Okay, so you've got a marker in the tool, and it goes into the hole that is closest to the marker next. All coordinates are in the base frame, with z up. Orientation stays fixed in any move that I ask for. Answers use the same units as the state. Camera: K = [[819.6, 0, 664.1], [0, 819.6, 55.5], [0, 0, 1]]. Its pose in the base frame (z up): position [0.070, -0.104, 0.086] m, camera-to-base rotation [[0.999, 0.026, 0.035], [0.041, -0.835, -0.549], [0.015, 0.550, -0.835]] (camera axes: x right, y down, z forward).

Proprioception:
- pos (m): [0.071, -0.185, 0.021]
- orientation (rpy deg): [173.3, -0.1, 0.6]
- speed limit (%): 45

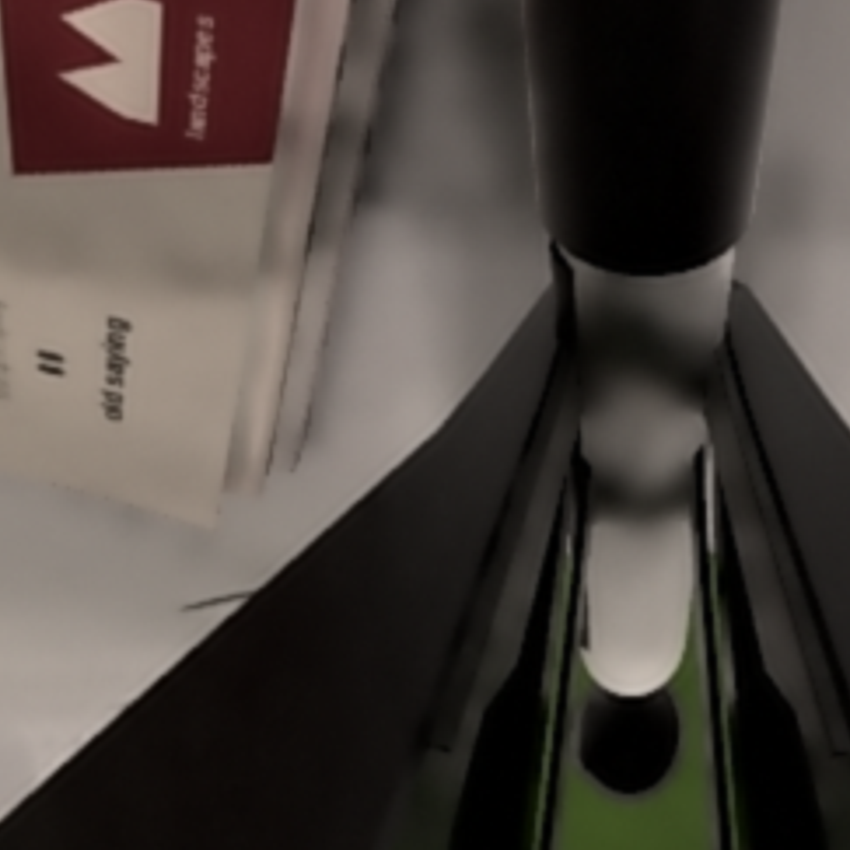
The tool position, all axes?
[0.071, -0.185, 0.021]

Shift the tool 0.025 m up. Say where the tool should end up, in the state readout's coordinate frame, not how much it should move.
[0.071, -0.185, 0.046]

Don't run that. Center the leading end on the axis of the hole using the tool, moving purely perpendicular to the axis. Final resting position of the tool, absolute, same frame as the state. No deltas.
[0.071, -0.185, 0.023]

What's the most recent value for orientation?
[173.3, -0.1, 0.6]
